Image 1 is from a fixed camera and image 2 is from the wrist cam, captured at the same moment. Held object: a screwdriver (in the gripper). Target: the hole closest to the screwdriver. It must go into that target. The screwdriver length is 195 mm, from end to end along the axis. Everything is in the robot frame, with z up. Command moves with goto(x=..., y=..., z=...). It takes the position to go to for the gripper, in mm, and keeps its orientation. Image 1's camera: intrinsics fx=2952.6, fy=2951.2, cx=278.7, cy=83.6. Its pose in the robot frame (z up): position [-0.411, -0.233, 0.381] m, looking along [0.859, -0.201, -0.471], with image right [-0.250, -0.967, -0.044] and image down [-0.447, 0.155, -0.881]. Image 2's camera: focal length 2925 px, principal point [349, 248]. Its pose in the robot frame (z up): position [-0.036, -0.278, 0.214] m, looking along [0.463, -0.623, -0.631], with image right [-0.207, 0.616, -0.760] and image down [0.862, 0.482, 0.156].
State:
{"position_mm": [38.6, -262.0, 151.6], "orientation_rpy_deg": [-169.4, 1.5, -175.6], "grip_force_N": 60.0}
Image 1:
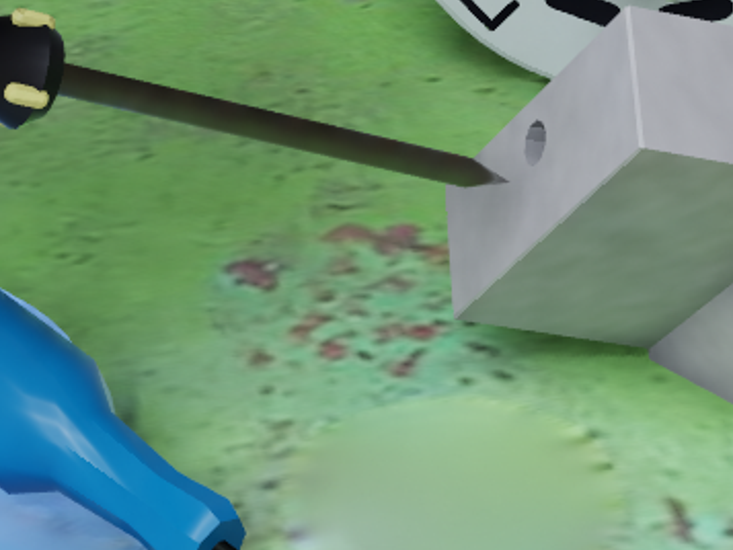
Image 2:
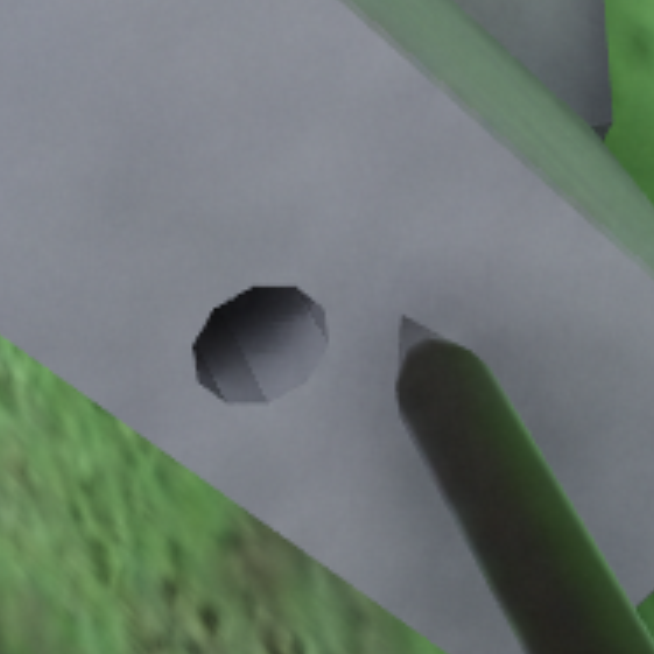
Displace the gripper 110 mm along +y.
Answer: goto(x=38.6, y=-152.0, z=151.6)
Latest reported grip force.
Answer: 60.0 N
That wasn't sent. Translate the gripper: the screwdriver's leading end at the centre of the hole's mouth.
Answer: goto(x=43.8, y=-268.7, z=156.1)
